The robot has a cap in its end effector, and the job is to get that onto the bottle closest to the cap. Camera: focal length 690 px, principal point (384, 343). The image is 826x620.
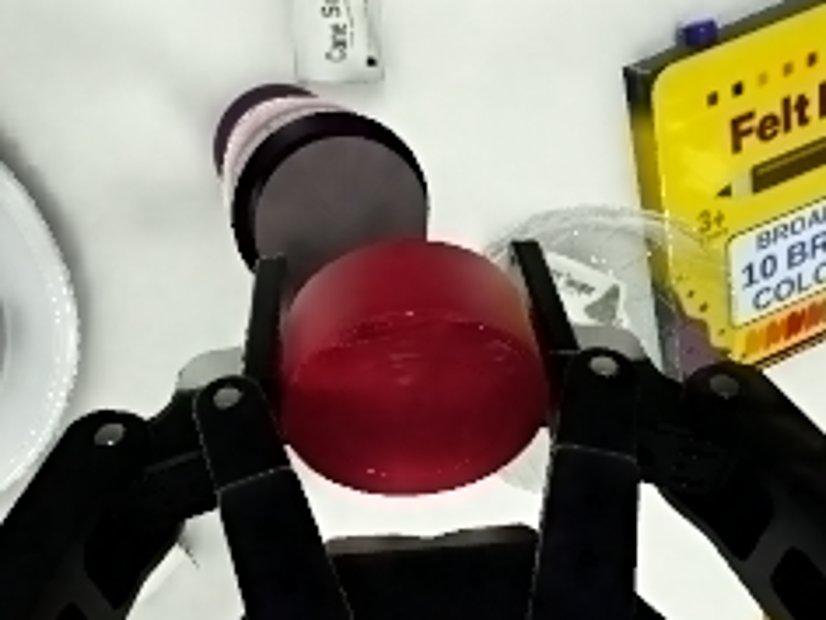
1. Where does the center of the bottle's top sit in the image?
(344, 228)
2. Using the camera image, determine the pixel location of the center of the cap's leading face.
(405, 340)
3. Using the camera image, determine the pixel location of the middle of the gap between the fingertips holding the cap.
(397, 273)
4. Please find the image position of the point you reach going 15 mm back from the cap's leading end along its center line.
(412, 393)
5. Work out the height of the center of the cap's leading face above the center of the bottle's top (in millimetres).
34
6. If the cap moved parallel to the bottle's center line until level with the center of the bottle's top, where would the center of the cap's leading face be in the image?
(365, 285)
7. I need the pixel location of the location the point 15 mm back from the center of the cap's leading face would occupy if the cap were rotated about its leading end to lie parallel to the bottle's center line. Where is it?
(430, 372)
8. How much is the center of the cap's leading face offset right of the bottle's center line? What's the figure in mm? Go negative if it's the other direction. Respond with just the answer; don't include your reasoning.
5
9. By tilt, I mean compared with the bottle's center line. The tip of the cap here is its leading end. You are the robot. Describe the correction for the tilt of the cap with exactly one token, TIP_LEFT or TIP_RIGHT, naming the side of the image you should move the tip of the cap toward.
TIP_LEFT
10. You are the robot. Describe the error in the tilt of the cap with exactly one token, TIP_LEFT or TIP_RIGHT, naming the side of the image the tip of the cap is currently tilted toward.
TIP_RIGHT
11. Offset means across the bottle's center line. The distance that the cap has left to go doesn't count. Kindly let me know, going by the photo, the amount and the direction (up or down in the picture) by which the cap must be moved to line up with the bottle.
Up, 15 mm
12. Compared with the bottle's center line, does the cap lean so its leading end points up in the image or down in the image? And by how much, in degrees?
17 degrees up
